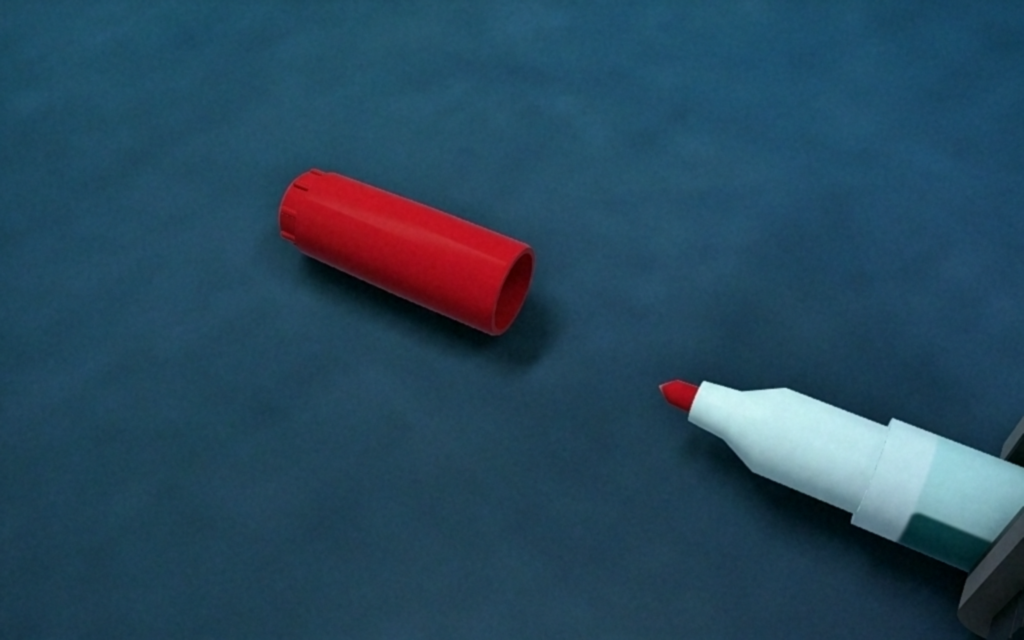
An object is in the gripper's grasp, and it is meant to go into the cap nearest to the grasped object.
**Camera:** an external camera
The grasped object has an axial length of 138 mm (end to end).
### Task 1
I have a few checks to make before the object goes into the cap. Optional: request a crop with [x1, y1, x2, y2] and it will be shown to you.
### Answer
[370, 110, 840, 580]
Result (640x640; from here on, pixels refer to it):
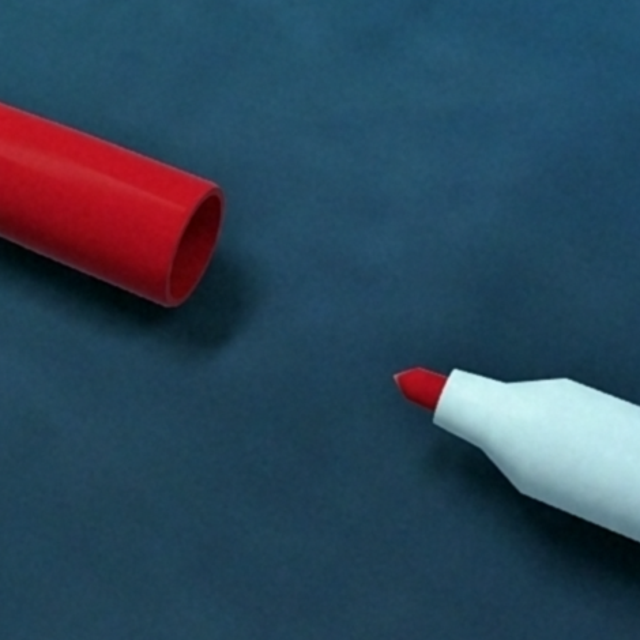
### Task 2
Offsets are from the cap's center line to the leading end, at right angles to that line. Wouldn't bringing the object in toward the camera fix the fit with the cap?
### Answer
No
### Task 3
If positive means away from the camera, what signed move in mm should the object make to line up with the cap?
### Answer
+5.6 mm
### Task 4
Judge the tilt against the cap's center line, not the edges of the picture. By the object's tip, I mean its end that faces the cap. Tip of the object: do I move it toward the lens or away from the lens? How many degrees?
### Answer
Toward the lens, 1.8°
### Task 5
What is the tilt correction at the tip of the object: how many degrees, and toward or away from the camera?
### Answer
1.8° toward the camera
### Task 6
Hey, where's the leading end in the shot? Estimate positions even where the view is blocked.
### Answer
(392, 375)
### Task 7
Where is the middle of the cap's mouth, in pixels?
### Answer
(195, 247)
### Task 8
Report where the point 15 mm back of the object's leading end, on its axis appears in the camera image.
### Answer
(514, 423)
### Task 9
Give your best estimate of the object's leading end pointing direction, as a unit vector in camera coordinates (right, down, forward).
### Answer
[-0.88, -0.35, 0.31]
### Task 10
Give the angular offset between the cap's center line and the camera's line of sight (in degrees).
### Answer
73.0
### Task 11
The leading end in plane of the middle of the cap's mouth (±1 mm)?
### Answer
No
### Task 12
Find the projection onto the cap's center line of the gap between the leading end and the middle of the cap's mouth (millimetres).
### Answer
30.2
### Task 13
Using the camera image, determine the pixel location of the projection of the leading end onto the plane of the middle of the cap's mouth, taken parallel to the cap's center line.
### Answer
(167, 282)
